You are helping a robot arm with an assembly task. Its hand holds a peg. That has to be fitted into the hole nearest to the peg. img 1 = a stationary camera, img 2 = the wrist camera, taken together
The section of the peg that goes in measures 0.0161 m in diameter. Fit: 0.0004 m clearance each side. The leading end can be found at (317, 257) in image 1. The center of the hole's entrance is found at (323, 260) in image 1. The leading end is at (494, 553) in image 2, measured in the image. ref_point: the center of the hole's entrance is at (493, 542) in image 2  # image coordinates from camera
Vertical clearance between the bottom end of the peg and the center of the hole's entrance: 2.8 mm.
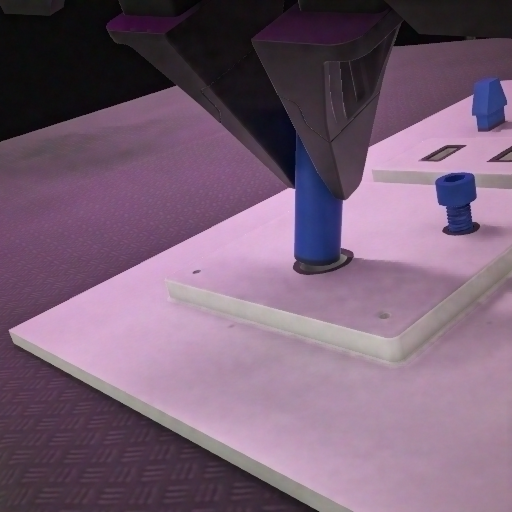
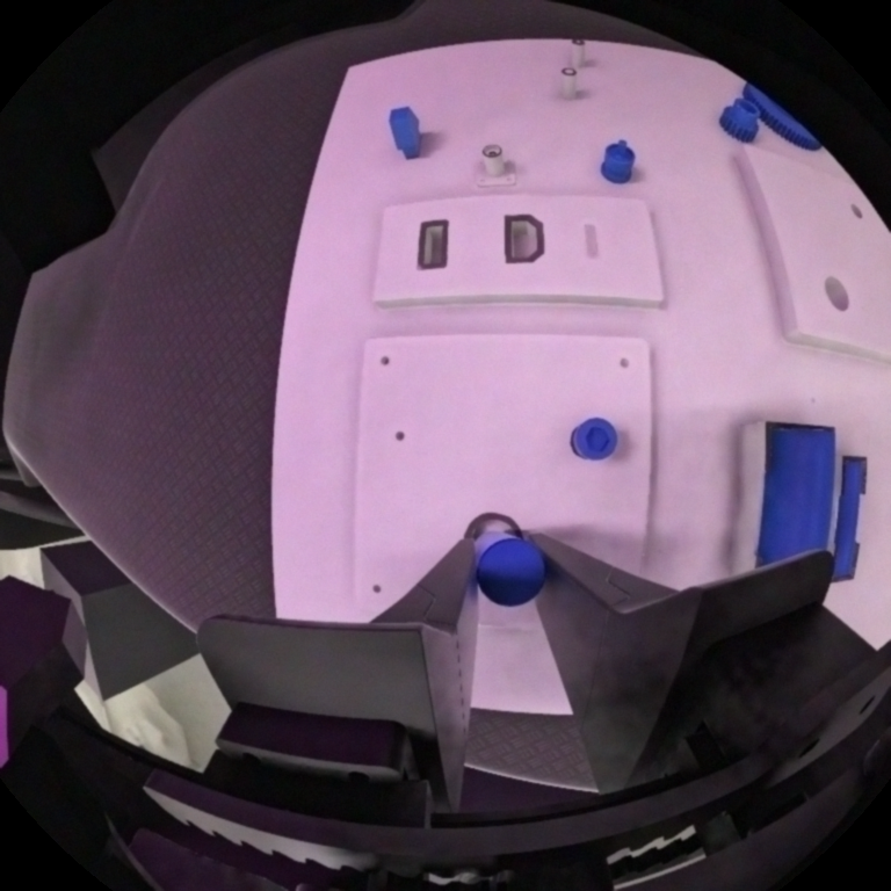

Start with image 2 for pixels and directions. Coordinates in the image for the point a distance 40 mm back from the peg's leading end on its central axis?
(506, 567)
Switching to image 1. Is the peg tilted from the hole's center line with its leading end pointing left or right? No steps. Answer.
Left
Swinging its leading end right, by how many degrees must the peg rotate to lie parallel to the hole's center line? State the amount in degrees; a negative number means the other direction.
+13
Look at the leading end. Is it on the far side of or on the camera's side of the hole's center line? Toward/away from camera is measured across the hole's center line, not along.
Camera's side
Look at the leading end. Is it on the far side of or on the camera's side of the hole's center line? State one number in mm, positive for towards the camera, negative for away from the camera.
+2.6
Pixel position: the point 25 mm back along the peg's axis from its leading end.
(319, 188)
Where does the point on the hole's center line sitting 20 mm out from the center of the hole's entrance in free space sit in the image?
(311, 208)
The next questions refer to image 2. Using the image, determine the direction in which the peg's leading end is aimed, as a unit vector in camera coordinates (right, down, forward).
[0.05, 0.18, 0.98]
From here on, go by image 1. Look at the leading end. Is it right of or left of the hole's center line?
Left
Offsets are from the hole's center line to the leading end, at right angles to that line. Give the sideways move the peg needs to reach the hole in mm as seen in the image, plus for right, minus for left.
+1.8 mm
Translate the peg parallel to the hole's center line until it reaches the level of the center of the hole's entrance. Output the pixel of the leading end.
(318, 264)
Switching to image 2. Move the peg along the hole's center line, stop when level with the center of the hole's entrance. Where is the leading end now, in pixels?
(495, 551)
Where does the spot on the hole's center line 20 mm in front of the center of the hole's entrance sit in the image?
(487, 556)
